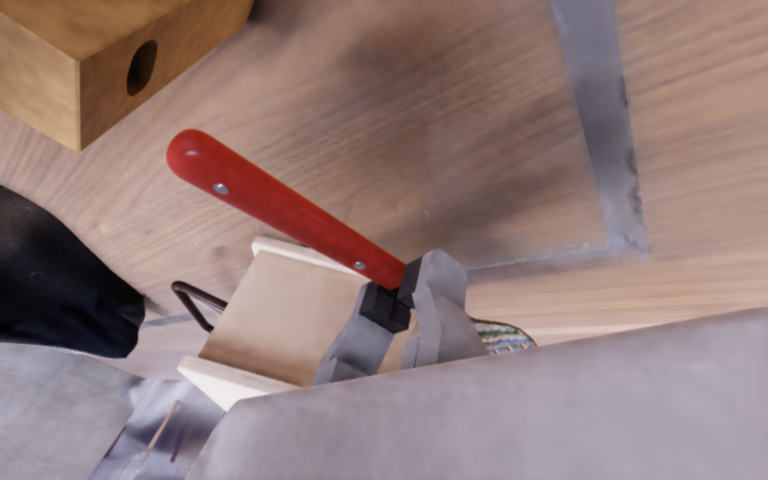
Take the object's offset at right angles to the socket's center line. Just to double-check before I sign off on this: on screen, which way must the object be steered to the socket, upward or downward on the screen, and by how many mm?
Upward, 12.5 mm
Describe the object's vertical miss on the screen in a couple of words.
Too far down
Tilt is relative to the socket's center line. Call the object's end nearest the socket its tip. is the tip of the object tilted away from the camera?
no
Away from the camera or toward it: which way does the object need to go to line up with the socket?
away
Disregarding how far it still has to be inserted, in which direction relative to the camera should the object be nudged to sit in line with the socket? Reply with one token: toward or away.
away
